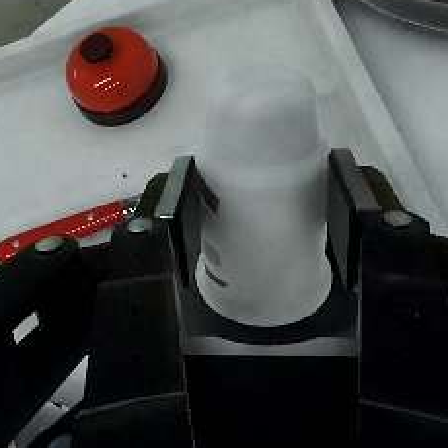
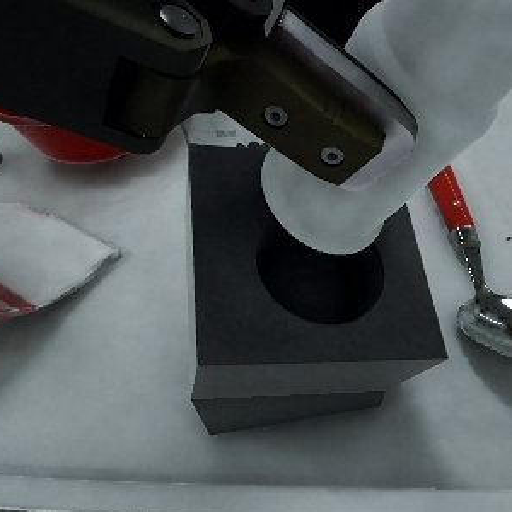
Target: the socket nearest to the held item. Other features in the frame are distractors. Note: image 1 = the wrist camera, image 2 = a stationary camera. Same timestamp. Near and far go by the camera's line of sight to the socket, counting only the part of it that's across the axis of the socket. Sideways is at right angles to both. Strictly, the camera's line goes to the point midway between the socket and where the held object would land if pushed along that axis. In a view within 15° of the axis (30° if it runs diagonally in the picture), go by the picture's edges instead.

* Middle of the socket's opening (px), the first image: (310, 273)
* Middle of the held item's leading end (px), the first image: (262, 271)
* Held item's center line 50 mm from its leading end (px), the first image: (261, 144)
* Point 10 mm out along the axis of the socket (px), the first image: (312, 257)
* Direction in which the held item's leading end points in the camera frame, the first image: [0.07, 0.86, 0.51]
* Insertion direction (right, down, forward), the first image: [0.07, 0.74, 0.66]
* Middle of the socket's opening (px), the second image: (321, 262)
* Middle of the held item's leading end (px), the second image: (324, 193)
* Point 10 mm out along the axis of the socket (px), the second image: (331, 246)
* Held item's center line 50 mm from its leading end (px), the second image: (435, 63)
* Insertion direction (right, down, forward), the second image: [-0.17, 0.38, 0.91]
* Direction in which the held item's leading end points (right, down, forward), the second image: [-0.35, 0.31, 0.88]
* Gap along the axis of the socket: 12.4 mm
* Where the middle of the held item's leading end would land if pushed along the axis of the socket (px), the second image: (312, 216)
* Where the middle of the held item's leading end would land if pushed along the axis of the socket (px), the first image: (262, 291)
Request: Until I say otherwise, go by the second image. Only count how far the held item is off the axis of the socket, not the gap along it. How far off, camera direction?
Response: 16.2 mm too far from the camera.
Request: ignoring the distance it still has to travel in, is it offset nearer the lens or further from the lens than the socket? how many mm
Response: further from the lens, 16.2 mm
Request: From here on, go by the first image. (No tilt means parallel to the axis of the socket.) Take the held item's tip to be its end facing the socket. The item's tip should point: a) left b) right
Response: a
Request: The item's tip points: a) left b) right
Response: b
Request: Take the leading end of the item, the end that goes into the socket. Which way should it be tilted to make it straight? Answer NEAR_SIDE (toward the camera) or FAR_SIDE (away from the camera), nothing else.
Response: FAR_SIDE
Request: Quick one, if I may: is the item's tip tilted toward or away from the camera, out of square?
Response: Toward
